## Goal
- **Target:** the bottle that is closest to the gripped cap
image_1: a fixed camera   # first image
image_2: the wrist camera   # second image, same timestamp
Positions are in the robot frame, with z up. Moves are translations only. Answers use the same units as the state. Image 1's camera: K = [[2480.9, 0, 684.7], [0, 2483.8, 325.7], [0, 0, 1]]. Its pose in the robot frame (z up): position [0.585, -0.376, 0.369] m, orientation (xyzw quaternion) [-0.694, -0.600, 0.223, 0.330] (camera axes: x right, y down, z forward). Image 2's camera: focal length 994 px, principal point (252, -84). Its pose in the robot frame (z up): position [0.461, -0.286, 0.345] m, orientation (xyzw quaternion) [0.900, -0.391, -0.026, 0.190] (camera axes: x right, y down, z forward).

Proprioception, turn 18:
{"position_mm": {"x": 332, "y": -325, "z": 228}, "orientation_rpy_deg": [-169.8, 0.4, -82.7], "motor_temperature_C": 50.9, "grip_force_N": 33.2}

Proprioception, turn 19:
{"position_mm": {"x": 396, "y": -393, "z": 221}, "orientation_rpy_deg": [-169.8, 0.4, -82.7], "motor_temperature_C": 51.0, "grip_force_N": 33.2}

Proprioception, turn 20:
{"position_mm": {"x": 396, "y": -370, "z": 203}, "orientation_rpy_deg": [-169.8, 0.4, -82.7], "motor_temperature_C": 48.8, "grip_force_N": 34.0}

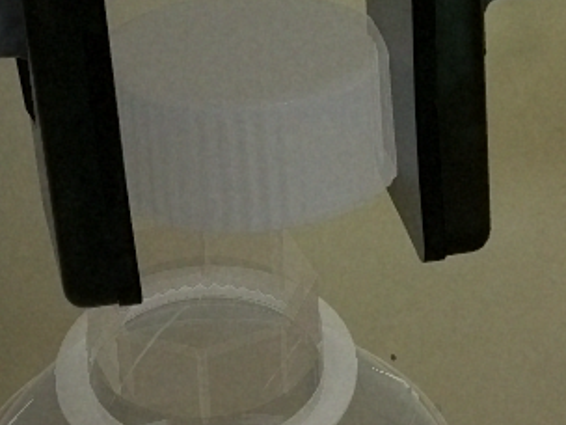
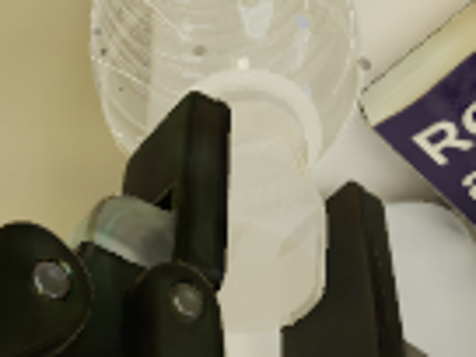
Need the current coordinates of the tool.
{"x": 396, "y": -370, "z": 203}

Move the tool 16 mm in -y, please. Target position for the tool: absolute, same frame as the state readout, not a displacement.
{"x": 396, "y": -386, "z": 203}

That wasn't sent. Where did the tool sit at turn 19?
{"x": 396, "y": -393, "z": 221}

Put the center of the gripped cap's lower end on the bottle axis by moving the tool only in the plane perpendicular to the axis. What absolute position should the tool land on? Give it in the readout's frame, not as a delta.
{"x": 394, "y": -376, "z": 203}
